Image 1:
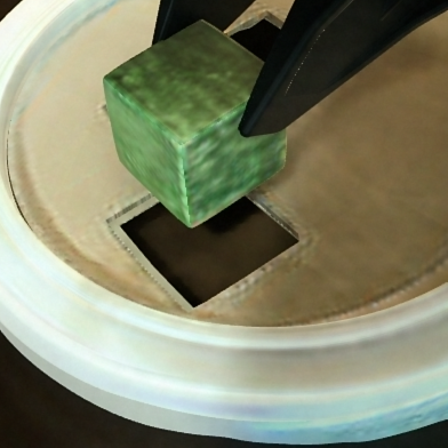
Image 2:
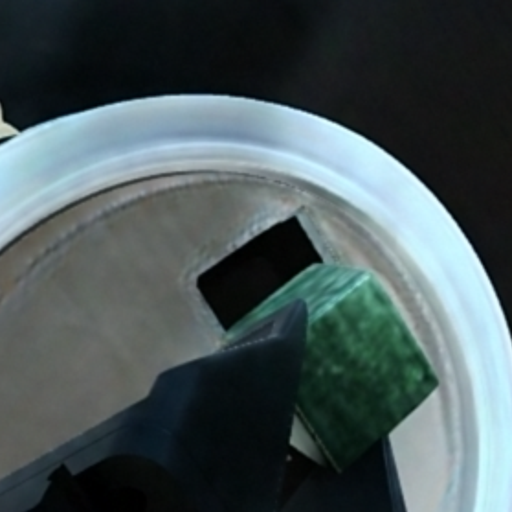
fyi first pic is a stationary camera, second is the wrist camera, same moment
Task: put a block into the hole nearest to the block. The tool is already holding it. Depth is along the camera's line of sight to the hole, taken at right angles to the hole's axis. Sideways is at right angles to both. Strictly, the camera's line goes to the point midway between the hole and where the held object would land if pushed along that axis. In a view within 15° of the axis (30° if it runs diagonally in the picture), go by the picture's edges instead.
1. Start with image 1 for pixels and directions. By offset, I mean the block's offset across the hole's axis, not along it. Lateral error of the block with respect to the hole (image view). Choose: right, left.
Right

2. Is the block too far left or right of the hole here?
right

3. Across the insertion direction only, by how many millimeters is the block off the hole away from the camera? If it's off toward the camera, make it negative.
+9.7 mm

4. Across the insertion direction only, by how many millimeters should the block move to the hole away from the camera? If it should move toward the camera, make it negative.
-9.7 mm
